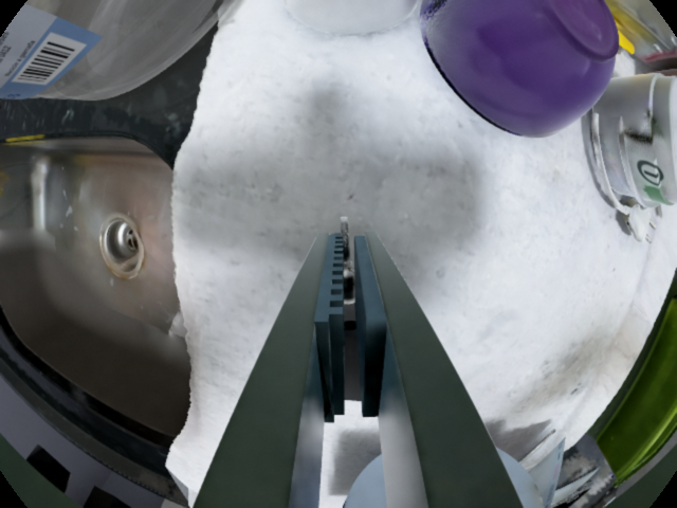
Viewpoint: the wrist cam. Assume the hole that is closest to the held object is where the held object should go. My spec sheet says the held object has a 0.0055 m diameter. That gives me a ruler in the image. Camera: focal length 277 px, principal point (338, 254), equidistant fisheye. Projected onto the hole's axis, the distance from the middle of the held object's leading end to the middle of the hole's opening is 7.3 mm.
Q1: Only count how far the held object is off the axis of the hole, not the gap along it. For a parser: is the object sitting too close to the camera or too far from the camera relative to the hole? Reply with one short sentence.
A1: It is too far from the camera.

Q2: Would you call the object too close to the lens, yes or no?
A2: No

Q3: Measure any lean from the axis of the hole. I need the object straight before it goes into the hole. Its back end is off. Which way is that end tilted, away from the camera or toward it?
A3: Toward the camera.

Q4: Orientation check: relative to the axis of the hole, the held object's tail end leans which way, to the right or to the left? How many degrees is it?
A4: 0°
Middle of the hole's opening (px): (349, 325)
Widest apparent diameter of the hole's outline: 21 px
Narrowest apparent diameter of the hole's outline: 10 px
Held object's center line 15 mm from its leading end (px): (346, 256)
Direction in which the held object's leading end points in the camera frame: [0.05, 0.95, 0.30]
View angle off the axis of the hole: 60°
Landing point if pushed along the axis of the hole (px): (349, 322)
